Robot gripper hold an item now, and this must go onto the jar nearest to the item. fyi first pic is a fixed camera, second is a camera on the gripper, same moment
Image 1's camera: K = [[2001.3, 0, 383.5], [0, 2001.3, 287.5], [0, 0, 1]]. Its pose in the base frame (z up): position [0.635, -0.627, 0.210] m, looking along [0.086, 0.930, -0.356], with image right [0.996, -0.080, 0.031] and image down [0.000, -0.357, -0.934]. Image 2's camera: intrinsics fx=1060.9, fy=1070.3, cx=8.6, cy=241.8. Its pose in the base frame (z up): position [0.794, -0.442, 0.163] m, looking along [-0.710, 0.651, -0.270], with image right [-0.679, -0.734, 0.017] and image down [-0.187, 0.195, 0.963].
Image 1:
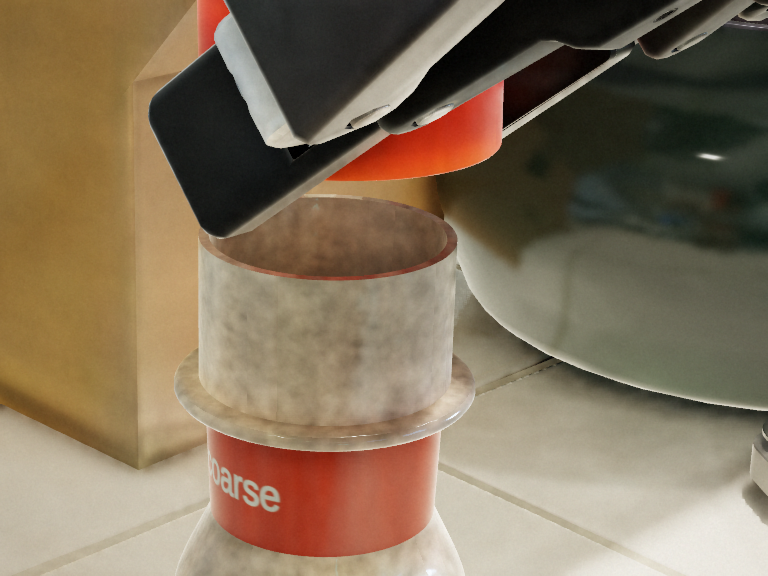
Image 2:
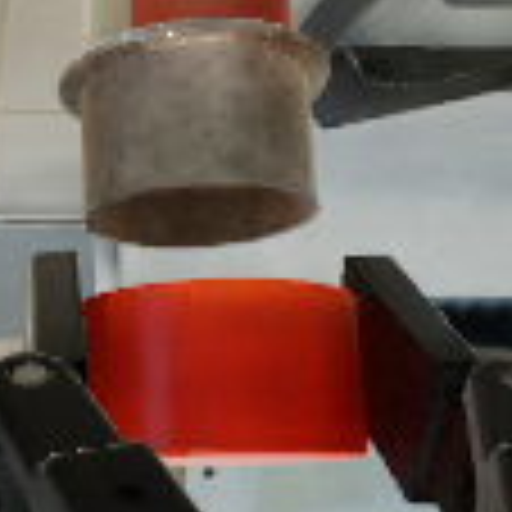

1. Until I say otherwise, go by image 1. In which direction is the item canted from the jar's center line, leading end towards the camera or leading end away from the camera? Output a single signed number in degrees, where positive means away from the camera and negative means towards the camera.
-2
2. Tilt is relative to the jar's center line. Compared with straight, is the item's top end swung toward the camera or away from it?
The top end is swung away from the camera.
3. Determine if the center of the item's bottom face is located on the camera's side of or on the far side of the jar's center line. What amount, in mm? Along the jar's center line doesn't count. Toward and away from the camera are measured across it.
2.4 mm to the camera's side
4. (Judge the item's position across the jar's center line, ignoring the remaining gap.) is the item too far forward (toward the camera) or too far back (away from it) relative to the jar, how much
too far forward, 2.4 mm
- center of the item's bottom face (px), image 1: (351, 140)
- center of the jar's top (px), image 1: (328, 234)
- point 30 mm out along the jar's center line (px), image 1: (332, 32)
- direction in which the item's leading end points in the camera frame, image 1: [-0.01, 0.94, 0.33]
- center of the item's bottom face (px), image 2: (211, 304)
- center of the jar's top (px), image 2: (200, 218)
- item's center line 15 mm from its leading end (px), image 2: (216, 403)
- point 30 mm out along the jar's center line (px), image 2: (213, 405)
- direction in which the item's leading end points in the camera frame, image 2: [-0.01, -0.97, 0.24]
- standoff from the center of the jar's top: 15.0 mm
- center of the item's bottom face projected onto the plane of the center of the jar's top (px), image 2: (204, 211)
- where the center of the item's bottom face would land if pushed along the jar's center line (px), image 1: (348, 240)
